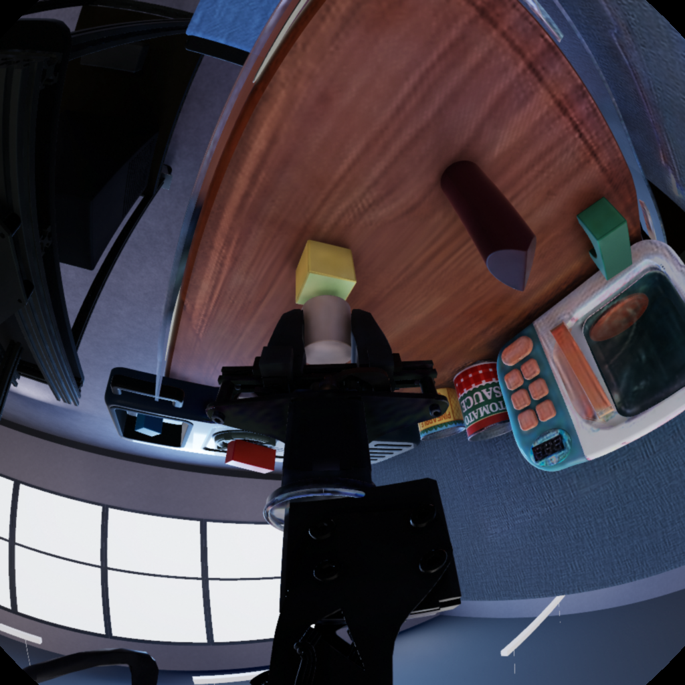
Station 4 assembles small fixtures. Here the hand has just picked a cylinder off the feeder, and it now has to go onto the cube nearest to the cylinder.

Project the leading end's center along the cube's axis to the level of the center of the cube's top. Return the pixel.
(325, 297)
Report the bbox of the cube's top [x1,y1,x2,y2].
[294, 271, 357, 312]
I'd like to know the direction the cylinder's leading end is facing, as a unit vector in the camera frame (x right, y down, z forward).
[-0.05, -0.85, 0.53]
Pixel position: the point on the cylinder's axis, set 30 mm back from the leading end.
(327, 354)
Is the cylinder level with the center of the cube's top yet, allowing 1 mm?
no
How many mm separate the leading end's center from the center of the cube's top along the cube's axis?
11 mm
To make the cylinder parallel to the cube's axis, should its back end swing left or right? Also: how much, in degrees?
right, 2°
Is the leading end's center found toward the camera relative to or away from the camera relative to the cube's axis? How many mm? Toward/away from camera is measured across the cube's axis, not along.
away, 4 mm
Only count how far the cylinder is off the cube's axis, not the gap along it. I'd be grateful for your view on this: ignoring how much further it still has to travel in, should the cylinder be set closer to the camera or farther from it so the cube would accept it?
closer
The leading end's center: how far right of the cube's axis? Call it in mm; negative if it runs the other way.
0
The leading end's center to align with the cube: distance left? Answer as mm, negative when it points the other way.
0
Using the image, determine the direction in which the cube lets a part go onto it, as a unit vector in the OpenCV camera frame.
[-0.09, -0.83, 0.55]
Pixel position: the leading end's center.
(326, 310)
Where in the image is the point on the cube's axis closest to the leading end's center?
(326, 306)
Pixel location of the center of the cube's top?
(325, 293)
